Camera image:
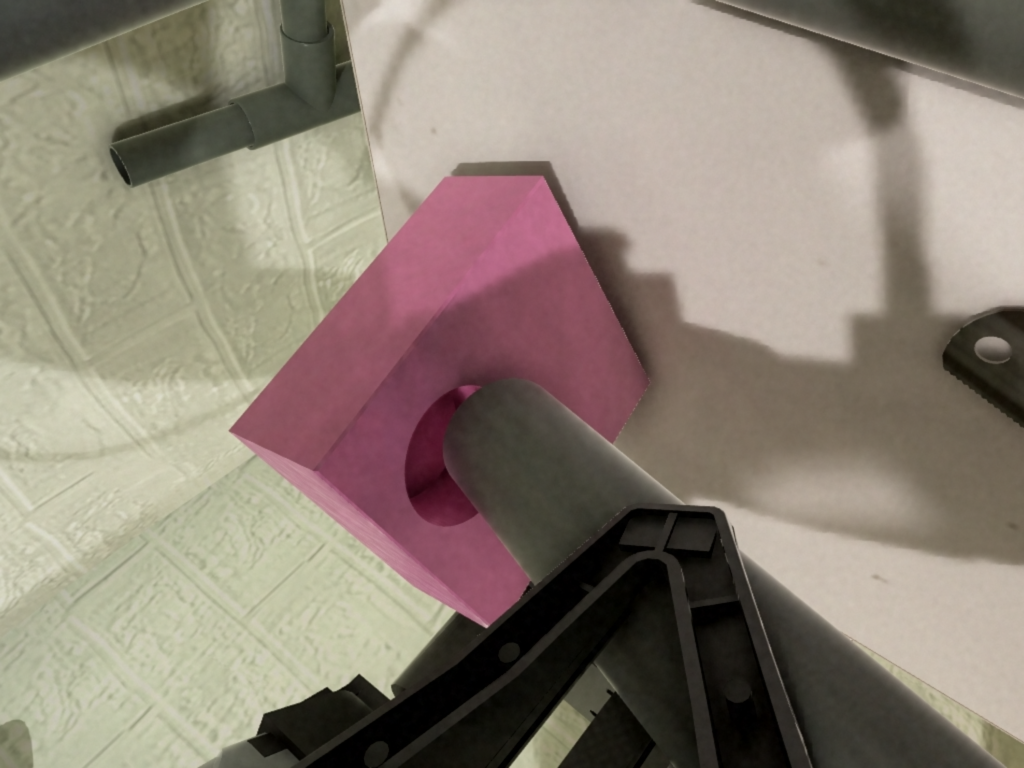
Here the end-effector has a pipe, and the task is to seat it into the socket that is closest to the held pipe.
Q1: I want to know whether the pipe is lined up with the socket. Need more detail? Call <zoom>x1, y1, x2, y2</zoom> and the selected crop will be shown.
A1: <zoom>330, 130, 840, 640</zoom>
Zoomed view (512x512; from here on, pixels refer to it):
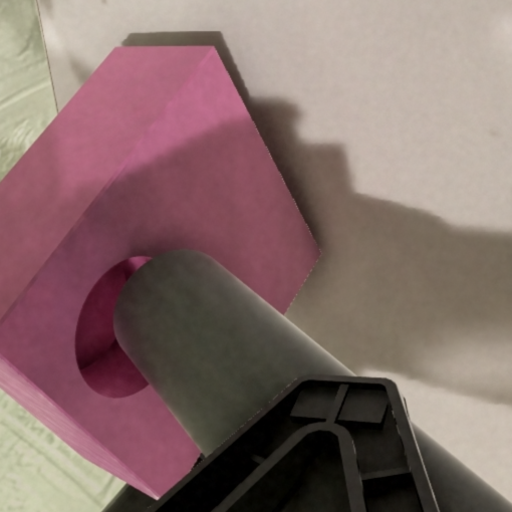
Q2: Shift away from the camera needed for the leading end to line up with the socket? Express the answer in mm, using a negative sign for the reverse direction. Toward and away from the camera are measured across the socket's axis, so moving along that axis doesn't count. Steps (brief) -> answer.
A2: Leading end at (172, 307), socket at (132, 327)
Gap along the axis ≈ 6.4 mm
Pushed straight in, it lands at (150, 301)
Its miss has a component of 9.0 px away from the camera
Scale that way ≈ 3.29 px/mm
Offset = 9.0 / 3.29 = 2.7 mm
Answer: -2.7
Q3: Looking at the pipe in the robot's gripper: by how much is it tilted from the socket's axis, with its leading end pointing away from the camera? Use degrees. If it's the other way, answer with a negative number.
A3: 14
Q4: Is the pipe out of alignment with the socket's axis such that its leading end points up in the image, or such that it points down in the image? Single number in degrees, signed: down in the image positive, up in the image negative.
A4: -17
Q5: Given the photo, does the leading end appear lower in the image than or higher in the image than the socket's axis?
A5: Higher
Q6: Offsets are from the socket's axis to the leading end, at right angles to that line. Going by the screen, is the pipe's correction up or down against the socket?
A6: The correction is down on the screen.
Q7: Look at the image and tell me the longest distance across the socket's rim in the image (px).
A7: 146 px
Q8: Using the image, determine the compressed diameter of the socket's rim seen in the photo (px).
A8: 101 px
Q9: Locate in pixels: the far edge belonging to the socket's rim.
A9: (177, 341)
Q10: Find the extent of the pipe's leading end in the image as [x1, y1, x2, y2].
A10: [112, 248, 228, 364]
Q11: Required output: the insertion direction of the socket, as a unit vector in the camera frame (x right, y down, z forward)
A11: [-0.72, -0.18, 0.67]
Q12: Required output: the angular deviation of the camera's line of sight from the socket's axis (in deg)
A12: 46°
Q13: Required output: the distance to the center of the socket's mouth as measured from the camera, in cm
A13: 15.7 cm
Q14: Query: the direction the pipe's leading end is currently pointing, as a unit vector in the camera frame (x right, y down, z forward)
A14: [-0.44, -0.38, 0.81]
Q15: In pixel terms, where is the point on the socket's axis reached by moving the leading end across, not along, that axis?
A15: (153, 335)
